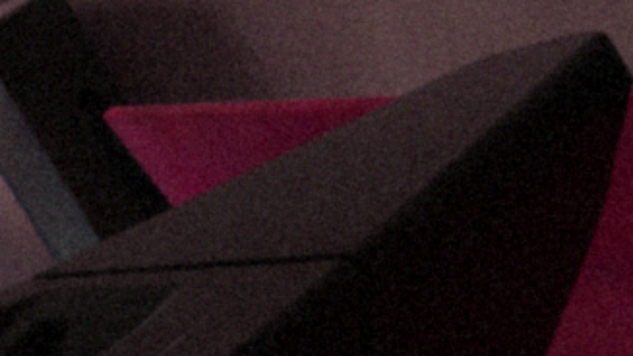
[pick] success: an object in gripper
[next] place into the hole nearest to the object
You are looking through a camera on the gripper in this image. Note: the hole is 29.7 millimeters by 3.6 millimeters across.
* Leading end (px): (168, 190)
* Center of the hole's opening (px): (131, 172)
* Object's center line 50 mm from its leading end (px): (359, 217)
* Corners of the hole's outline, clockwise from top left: (73, 97), (92, 84), (187, 243), (169, 256)
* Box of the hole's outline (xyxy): [73, 84, 187, 256]
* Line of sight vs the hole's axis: 20°
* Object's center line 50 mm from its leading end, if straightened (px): (356, 223)
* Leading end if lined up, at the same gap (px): (190, 180)
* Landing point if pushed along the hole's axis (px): (111, 180)
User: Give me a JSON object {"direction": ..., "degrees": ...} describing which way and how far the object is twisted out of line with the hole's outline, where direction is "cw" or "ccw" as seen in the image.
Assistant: {"direction": "ccw", "degrees": 8}
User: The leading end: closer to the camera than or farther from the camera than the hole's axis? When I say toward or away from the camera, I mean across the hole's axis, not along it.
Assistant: Closer
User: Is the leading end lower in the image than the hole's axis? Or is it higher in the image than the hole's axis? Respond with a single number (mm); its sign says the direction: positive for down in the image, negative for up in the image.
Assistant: 2
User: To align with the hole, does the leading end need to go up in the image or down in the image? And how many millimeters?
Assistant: Up, 2 mm
